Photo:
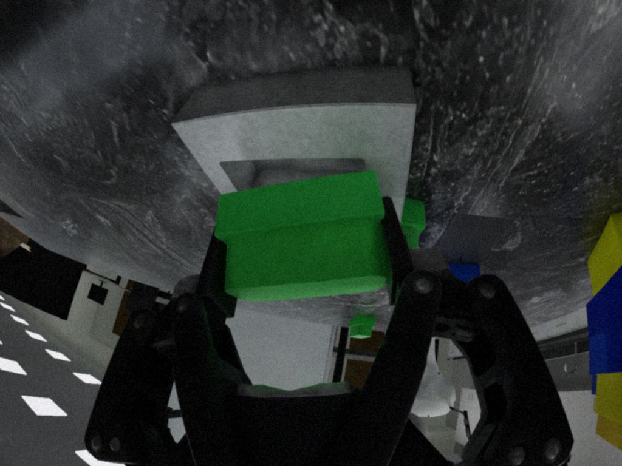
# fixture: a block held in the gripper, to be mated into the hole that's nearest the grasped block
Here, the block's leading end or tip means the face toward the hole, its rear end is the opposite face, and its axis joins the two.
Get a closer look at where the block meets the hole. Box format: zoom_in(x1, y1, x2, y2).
zoom_in(150, 60, 490, 400)
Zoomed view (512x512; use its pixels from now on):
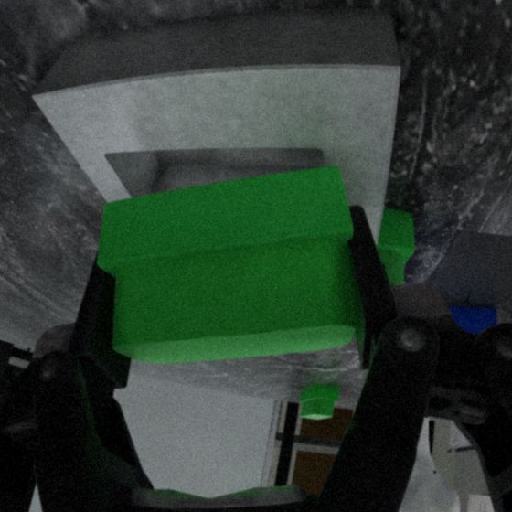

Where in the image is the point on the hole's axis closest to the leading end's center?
[209, 213]

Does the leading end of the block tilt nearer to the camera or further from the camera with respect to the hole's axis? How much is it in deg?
nearer, 1°

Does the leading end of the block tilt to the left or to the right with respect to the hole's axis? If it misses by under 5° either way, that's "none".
left

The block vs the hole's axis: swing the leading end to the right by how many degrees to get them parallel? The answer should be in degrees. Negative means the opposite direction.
14

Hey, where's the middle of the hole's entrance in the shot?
[216, 186]

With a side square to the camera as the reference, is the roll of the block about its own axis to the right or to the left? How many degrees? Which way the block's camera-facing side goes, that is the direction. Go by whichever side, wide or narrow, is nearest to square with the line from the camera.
left, 11°

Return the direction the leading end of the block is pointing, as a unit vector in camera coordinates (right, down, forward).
[-0.06, -0.91, 0.41]

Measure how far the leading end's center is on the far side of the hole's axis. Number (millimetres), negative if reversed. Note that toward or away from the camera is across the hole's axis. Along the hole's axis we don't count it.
-2.6

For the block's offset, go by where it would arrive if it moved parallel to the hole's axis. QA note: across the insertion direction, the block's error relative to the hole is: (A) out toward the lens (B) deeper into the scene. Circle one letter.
A

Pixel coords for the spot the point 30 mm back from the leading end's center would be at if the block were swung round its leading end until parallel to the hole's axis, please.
[205, 311]

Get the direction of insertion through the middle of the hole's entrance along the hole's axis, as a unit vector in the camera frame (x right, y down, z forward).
[0.17, -0.88, 0.45]

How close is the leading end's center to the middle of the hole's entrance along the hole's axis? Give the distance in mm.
10.2 mm

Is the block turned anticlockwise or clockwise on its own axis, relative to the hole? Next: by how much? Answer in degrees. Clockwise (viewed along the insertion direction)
clockwise, 1°

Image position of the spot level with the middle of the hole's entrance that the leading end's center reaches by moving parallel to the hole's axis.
[234, 185]

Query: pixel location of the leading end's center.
[227, 213]

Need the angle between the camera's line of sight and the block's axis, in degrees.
59°

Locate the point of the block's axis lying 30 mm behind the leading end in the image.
[232, 315]
